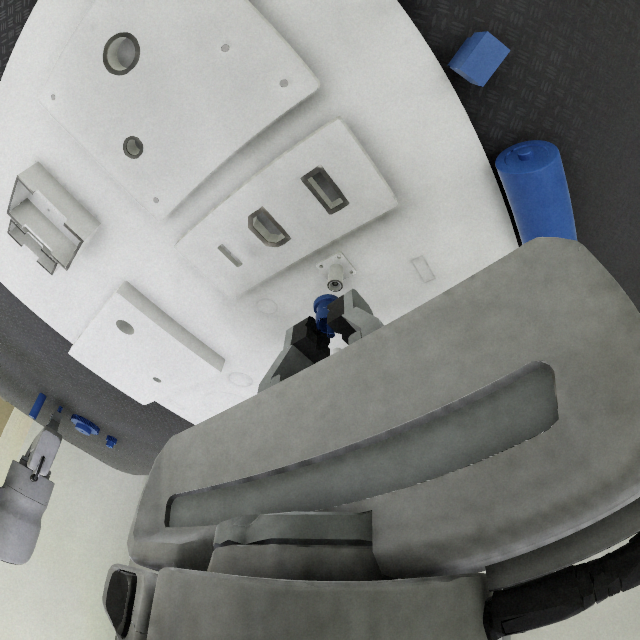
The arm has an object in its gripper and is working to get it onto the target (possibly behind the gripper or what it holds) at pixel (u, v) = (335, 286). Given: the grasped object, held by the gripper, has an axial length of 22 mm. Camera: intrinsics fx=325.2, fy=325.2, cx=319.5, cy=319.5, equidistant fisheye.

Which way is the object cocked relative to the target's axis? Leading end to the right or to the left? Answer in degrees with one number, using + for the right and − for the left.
-9

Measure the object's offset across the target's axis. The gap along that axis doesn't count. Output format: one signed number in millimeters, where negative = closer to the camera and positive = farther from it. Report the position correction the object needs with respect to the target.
-3.3

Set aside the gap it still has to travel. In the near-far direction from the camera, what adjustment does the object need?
Move it nearer the camera.
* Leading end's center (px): (327,303)
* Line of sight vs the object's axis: 43 degrees
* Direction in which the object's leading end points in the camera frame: [-0.07, -0.72, 0.69]

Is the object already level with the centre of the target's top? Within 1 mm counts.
No
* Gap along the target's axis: 10.7 mm
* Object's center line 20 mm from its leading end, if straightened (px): (324,332)
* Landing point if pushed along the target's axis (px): (328,290)
